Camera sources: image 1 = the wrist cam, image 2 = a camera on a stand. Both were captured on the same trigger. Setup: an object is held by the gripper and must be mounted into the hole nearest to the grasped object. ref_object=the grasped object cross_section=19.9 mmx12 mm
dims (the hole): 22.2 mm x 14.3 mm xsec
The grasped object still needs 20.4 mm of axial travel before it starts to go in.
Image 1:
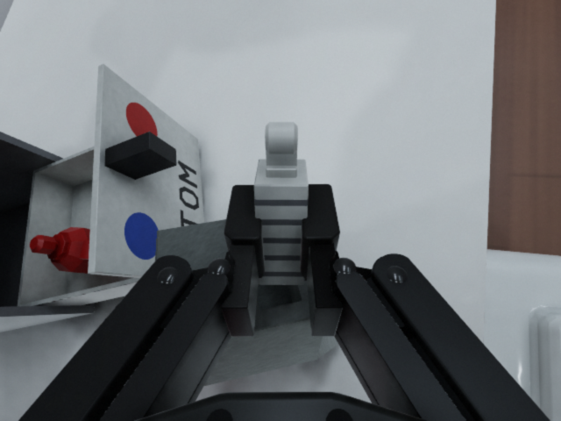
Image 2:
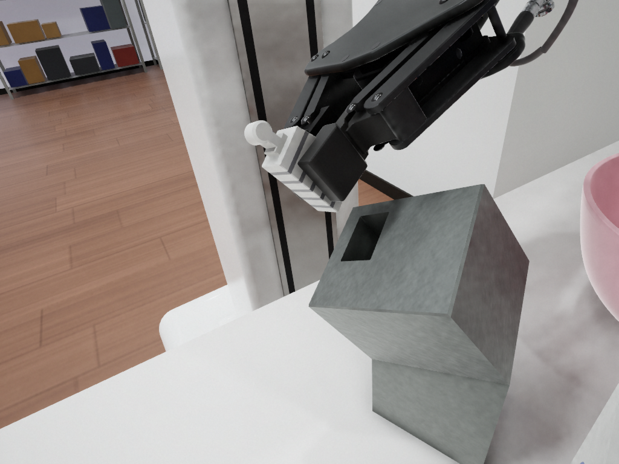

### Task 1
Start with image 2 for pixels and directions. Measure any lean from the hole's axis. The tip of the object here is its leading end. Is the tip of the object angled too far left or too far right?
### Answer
Too far right
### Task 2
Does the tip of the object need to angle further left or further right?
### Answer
Further left
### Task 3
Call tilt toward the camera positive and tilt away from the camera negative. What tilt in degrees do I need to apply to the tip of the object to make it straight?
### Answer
+7°
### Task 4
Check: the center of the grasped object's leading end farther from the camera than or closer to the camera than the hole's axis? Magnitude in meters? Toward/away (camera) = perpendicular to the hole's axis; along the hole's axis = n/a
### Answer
Farther, 0.0056 m
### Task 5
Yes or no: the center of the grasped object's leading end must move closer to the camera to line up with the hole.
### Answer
Yes
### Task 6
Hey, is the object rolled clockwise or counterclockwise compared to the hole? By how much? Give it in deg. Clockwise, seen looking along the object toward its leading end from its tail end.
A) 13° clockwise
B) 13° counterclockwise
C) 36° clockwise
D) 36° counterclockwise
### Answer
A
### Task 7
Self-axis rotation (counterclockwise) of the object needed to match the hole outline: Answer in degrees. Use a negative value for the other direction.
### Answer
+13
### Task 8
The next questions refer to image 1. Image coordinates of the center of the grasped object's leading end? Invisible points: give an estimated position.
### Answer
(281, 259)
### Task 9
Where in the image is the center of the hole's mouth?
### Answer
(274, 276)
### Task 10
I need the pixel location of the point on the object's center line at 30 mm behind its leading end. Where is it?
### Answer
(281, 163)
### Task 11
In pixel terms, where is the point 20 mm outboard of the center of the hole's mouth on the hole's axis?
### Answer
(272, 241)
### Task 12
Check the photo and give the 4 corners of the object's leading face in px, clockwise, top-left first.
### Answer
(263, 237), (301, 237), (304, 285), (258, 285)
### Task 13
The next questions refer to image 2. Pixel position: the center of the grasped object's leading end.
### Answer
(338, 187)
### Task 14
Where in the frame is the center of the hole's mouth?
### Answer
(364, 236)
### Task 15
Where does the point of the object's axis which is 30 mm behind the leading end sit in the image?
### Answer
(273, 143)
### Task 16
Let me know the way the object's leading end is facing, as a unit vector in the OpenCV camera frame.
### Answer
[0.73, 0.40, 0.55]
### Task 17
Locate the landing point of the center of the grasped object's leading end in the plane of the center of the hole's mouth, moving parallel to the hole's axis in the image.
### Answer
(368, 222)
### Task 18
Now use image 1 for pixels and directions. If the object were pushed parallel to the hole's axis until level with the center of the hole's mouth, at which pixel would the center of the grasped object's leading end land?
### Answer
(281, 293)
